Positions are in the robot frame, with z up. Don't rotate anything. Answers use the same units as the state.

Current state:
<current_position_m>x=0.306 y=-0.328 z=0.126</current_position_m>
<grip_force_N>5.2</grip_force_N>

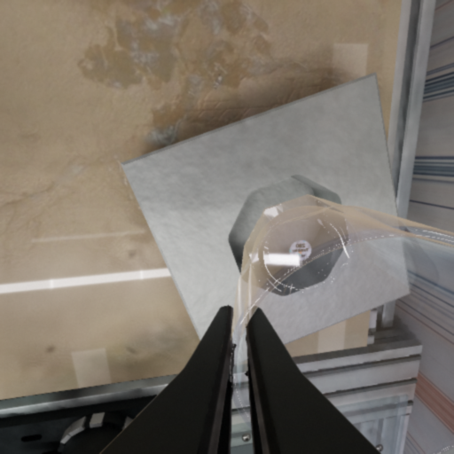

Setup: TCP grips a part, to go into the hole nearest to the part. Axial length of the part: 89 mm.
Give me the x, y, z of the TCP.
x=0.306 y=-0.328 z=0.126
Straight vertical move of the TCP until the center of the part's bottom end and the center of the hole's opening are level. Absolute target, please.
x=0.306 y=-0.328 z=0.118
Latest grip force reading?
5.2 N
